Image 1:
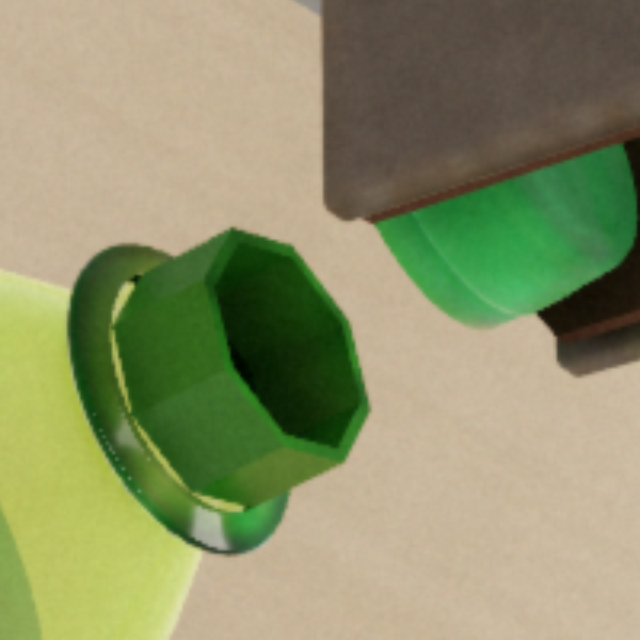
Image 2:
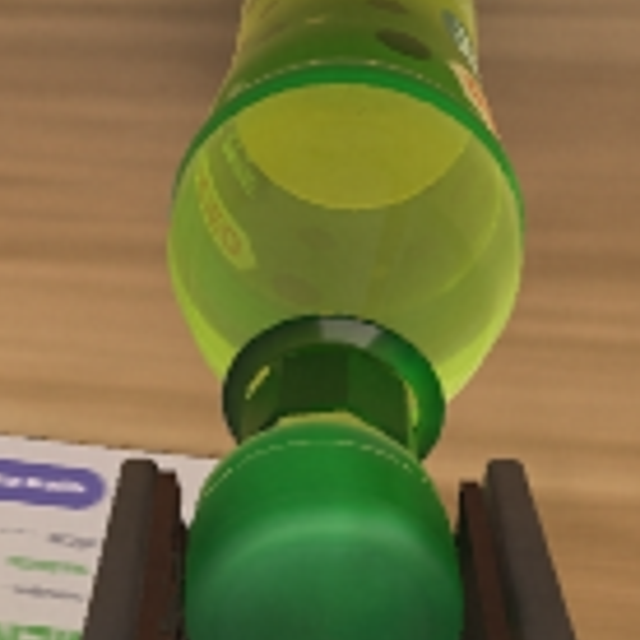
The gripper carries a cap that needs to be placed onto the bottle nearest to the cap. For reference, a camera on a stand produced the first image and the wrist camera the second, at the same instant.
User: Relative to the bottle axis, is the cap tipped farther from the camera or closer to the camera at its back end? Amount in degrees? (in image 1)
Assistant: Farther, 7 degrees
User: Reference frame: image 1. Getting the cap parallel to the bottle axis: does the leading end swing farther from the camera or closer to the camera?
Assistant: Farther
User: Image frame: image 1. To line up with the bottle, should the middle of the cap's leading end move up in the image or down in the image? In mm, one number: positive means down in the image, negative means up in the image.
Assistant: 7.1
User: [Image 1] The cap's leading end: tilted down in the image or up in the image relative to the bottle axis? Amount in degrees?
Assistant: Down, 1 degree
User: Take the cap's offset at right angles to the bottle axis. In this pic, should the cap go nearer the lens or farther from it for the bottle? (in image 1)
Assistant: Nearer
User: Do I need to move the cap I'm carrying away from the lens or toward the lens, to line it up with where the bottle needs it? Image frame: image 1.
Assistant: I need to move it toward the lens.
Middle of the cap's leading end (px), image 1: (424, 191)
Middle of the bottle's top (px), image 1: (288, 344)
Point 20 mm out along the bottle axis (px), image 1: (451, 262)
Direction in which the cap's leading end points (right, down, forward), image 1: [-0.80, 0.43, 0.42]
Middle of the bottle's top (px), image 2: (327, 474)
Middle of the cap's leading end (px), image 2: (318, 526)
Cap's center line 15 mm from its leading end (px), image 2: (324, 626)
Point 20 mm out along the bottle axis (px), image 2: (319, 594)
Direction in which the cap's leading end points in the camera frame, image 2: [0.02, -0.33, 0.94]
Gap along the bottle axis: 18.0 mm
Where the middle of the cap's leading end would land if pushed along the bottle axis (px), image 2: (326, 422)
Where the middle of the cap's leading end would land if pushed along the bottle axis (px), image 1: (278, 266)
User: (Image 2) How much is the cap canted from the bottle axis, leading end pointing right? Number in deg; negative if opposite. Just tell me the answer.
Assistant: -5
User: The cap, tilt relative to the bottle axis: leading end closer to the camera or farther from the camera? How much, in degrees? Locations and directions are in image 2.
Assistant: Farther, 5 degrees
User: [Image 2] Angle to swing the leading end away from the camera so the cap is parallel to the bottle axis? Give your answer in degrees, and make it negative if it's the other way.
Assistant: -5
